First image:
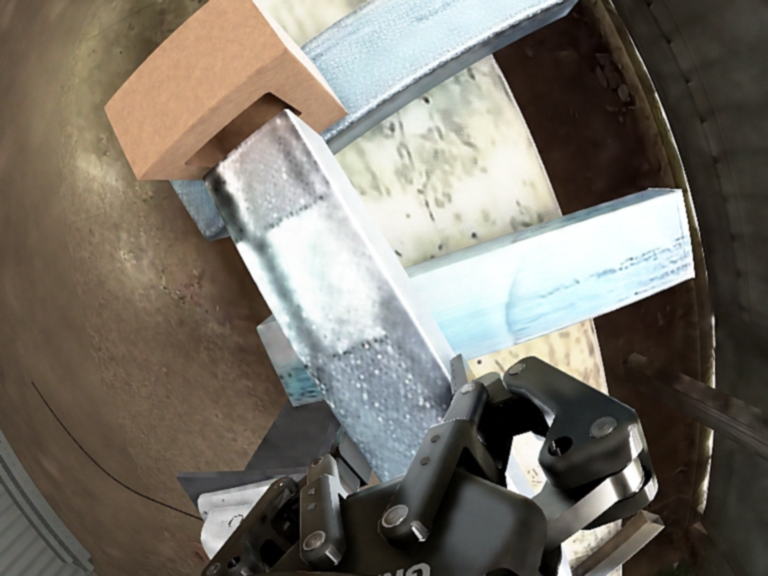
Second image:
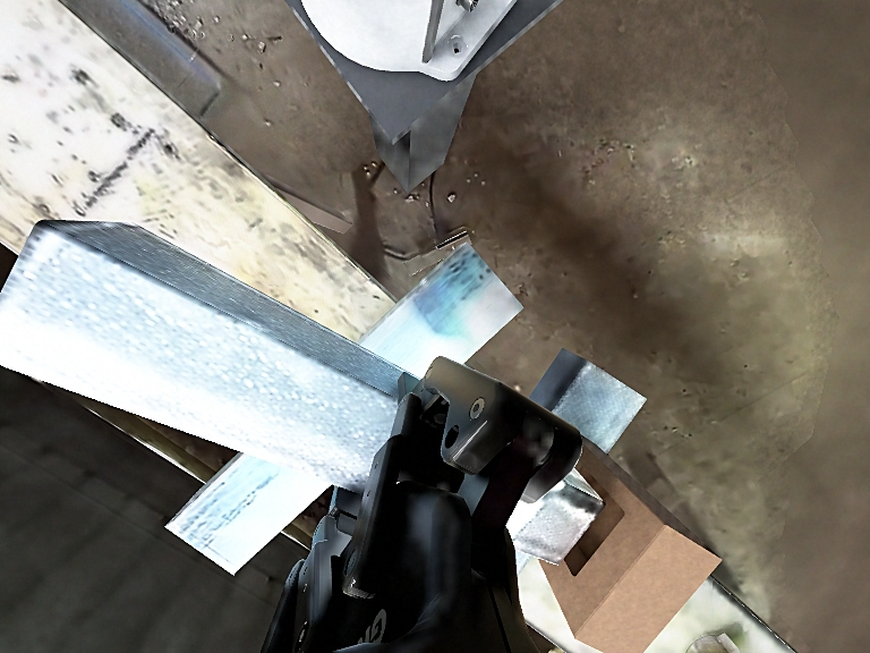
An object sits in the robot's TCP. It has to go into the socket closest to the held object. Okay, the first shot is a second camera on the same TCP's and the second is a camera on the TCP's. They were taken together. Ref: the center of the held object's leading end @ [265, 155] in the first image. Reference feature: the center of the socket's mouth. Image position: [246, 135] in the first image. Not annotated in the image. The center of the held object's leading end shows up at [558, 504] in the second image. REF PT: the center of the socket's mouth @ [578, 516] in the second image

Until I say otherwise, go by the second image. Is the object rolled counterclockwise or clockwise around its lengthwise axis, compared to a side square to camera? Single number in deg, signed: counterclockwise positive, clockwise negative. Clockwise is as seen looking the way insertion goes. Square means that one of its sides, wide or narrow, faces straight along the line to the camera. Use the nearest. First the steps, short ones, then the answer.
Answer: Across its leading end, its midline runs from [536, 533] to [581, 475]
Square to the camera, that would run from [548, 545] to [568, 467]
So it's rolled about 27° clockwise
=> -27
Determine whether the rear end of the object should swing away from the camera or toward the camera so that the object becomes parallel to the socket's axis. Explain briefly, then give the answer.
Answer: If it were straight, the object would be seen about 49° from end-on
It's seen about 40° from end-on
Its rear end leans 49 - 40 = 9° toward the camera, so its leading end points away from the camera
=> Away
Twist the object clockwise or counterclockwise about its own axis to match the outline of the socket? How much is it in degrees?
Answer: 1° counterclockwise
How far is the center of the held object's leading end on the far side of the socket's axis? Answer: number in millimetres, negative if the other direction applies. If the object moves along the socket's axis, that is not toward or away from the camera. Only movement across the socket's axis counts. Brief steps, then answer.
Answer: The second image: leading end at [558, 504], socket at [578, 516]
The first image: leading end at [265, 155], socket at [246, 135]
Let g be the gap along the axis, d the offset away from the second image's camera, and s the offset downward in the second image
s ≈ 0.2 mm
In the second image it looks 13.5 mm out along the axis: 0.72 g + 0.69 d = 13.5
In the first image it looks 3.0 mm across the axis (right is positive): 0.63 d + 0.78 s = 3.0
Solving: g = 14.4 mm, d = 4.5 mm
=> 4.5
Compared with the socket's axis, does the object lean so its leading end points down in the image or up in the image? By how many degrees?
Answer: 4° up
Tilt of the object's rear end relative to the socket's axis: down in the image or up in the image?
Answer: Down
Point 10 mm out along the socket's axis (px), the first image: [255, 150]
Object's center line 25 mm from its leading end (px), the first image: [287, 193]
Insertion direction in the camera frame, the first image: [-0.54, -0.83, -0.15]
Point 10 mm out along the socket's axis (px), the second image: [567, 509]
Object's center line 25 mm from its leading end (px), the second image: [534, 493]
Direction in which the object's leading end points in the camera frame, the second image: [0.80, 0.50, 0.35]
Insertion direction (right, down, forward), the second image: [0.82, 0.54, 0.18]
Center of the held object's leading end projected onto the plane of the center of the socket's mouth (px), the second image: [573, 513]
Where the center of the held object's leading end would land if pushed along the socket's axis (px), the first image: [252, 134]
